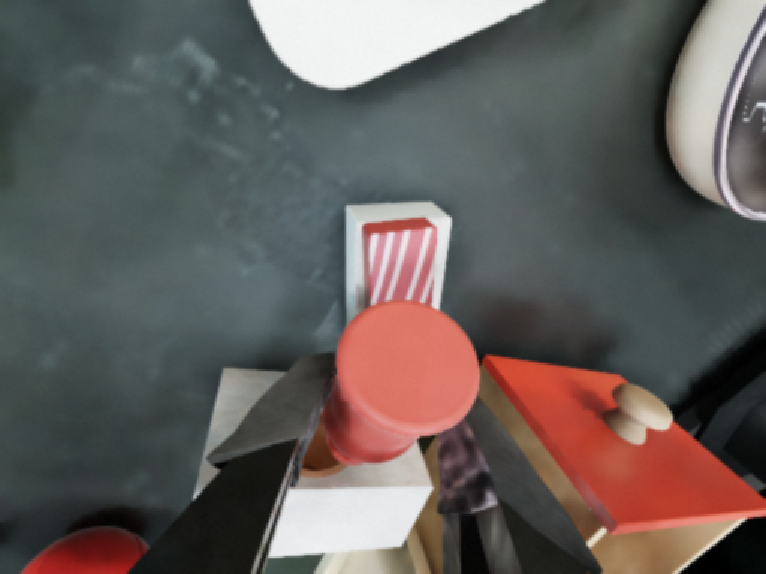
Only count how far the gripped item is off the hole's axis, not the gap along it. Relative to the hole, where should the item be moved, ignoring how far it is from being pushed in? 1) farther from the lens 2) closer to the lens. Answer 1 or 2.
1
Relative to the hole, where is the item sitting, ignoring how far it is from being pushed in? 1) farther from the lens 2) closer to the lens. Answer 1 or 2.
2
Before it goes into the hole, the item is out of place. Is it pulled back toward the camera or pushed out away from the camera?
Pulled back
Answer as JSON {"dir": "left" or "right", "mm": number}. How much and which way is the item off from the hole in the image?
{"dir": "right", "mm": 14.4}
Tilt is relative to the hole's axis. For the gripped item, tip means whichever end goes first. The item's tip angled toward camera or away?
away
